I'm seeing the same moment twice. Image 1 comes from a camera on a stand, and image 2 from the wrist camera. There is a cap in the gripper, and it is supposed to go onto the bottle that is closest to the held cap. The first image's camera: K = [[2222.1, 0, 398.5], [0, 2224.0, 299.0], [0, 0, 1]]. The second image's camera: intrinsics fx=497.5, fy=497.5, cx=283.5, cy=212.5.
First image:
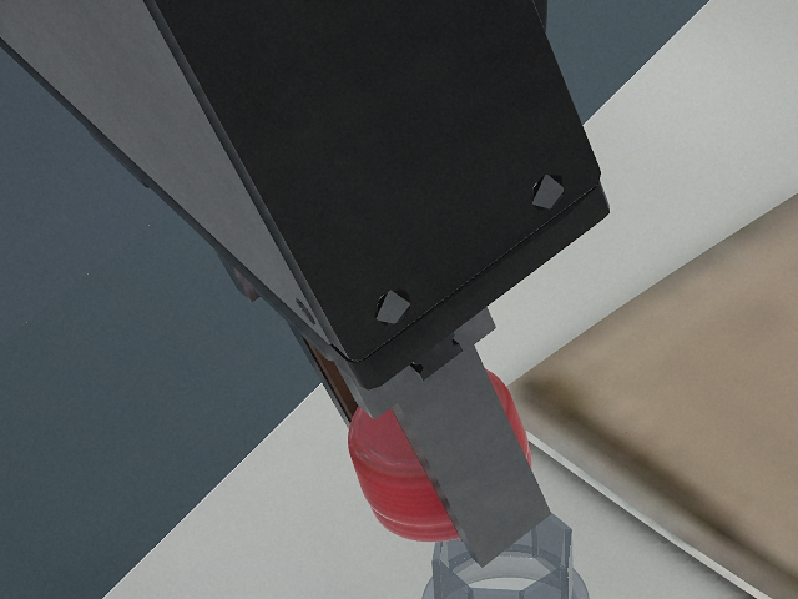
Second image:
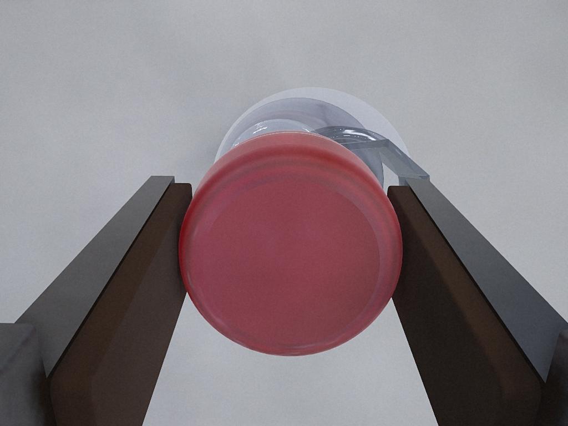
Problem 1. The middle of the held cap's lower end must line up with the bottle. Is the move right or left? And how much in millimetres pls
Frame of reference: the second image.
right, 14.8 mm
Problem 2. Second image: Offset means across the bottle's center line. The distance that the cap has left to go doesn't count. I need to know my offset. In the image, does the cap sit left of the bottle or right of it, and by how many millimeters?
Left of it, 14.8 mm
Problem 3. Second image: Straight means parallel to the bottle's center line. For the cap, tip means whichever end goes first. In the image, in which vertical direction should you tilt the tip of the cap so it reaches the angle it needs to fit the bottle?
Down
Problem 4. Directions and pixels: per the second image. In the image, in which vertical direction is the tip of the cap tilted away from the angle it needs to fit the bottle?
Up
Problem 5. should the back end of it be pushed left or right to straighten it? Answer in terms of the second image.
right
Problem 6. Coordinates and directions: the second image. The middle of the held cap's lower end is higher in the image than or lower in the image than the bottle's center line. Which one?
lower
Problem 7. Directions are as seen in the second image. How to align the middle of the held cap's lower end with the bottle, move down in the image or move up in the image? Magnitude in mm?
up, 1.4 mm
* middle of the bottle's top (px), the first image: [502, 545]
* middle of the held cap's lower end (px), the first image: [450, 479]
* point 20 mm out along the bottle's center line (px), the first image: [498, 466]
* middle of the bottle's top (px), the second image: [365, 210]
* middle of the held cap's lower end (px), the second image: [288, 223]
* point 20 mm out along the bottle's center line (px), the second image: [400, 224]
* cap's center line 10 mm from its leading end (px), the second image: [289, 244]
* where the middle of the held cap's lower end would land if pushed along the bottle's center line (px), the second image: [285, 218]
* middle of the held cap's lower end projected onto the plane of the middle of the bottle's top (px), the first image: [452, 503]
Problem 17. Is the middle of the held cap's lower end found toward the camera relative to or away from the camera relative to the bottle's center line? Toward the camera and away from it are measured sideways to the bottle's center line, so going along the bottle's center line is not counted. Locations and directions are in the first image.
away
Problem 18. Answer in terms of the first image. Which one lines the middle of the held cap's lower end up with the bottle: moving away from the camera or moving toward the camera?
toward
